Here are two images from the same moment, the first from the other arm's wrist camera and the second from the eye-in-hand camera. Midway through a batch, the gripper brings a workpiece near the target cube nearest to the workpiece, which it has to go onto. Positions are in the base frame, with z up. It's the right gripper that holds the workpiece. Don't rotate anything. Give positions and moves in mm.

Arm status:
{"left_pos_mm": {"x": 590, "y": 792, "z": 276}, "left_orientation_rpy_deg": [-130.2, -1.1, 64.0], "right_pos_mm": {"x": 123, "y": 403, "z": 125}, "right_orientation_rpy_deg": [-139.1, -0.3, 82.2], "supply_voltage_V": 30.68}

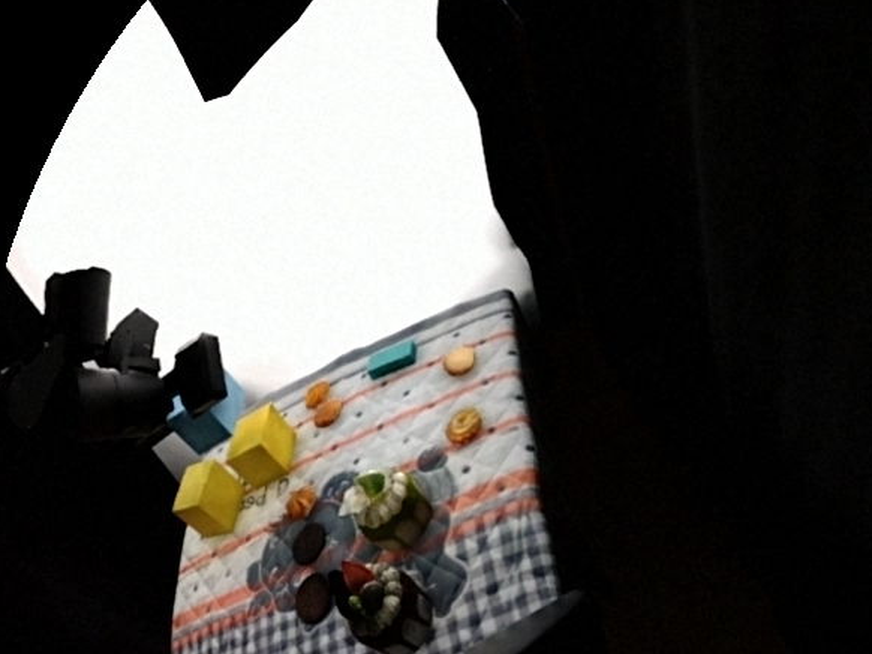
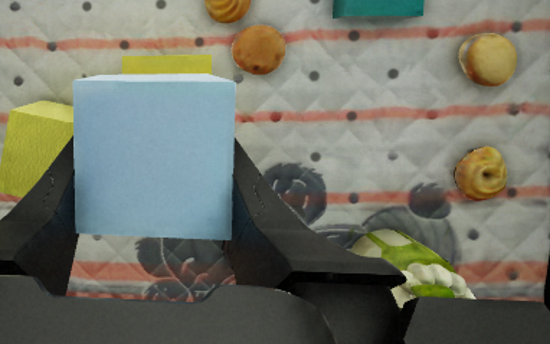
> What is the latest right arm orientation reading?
[-139.1, -0.3, 82.2]
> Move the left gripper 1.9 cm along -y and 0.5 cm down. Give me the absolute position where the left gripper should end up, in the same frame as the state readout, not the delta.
{"x": 590, "y": 773, "z": 271}
